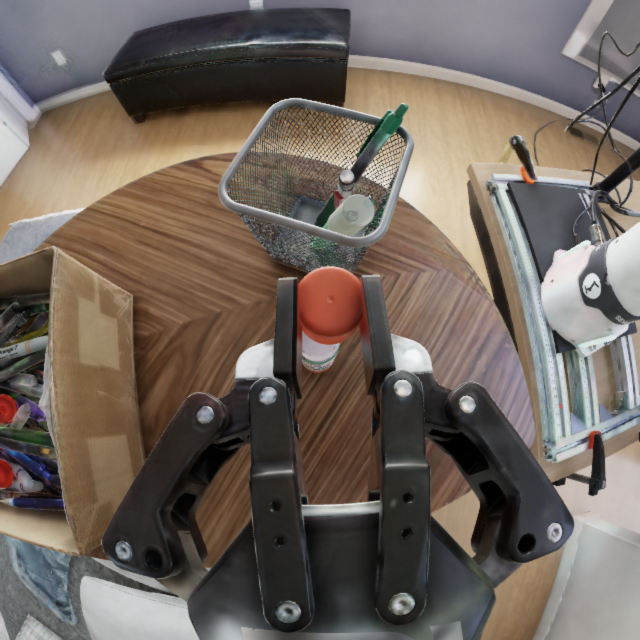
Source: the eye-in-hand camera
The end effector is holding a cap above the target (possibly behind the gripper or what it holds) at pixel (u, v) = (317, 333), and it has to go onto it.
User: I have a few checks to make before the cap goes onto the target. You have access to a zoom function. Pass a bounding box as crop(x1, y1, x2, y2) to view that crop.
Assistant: crop(260, 250, 380, 370)
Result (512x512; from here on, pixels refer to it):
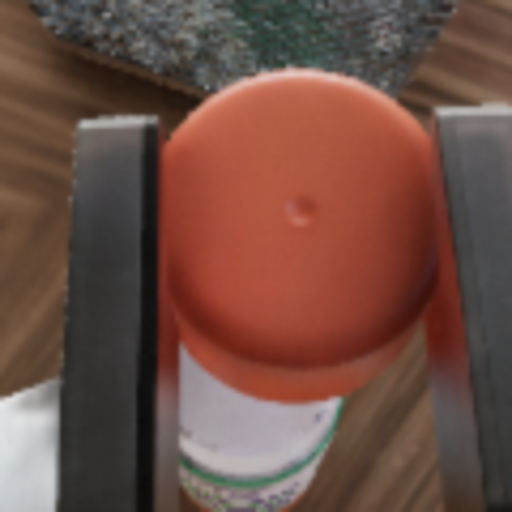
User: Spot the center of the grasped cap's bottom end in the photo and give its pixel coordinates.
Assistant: [295, 270]
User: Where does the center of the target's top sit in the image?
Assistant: [244, 358]
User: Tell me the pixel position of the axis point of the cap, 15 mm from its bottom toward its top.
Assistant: [299, 230]
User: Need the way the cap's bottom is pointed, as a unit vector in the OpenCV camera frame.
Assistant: [0.00, 0.21, 0.98]
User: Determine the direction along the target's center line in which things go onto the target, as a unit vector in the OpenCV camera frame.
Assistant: [-0.01, 0.22, 0.97]
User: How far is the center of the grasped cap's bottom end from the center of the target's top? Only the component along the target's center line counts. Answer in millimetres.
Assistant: Unclear from nearly end-on: roughly 25 to 43 mm. A side view would help.
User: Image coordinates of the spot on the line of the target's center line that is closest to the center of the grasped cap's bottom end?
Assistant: [243, 301]
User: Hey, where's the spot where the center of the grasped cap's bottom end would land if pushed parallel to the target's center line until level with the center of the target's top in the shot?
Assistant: [286, 332]
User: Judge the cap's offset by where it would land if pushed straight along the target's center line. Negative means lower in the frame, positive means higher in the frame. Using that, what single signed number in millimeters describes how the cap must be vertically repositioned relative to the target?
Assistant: -3.1 mm
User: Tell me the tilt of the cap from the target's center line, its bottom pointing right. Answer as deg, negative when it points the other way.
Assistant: 1
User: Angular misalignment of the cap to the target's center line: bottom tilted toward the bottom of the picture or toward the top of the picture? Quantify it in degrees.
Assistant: Up, 1 degree
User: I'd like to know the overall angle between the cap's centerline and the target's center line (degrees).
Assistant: 1 degree
